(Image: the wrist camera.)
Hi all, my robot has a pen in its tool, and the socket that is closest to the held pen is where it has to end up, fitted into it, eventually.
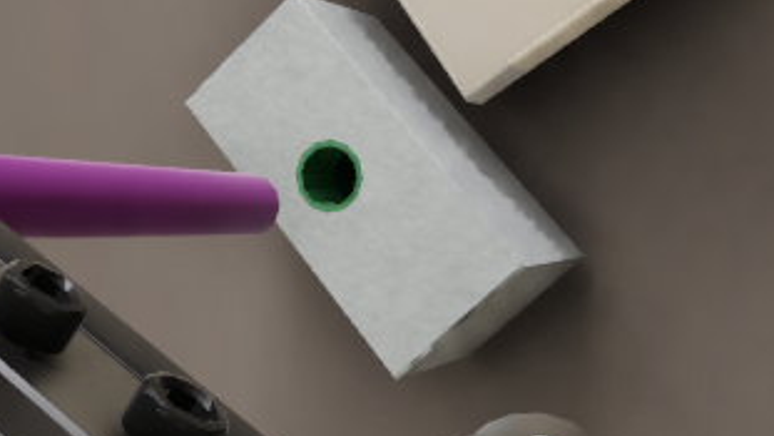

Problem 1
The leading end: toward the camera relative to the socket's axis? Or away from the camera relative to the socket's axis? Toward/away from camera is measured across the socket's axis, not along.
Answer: Toward
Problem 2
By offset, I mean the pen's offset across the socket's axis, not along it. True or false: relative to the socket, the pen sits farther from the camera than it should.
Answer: False
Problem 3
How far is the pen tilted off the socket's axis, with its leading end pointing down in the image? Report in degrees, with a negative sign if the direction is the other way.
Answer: 1.3
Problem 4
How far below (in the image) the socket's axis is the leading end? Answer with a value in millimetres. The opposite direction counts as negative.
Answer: 4.3
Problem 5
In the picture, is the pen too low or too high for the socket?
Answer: It's too low in the picture.
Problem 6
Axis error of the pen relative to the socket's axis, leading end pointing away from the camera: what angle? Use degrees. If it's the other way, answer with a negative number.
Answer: 0.5
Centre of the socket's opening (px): [328, 176]
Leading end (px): [252, 204]
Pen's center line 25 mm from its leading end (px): [160, 202]
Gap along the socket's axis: 30.4 mm
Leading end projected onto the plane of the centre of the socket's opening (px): [339, 203]
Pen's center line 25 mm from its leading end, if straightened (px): [159, 206]
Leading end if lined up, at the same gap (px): [241, 173]
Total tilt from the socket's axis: 1.3°
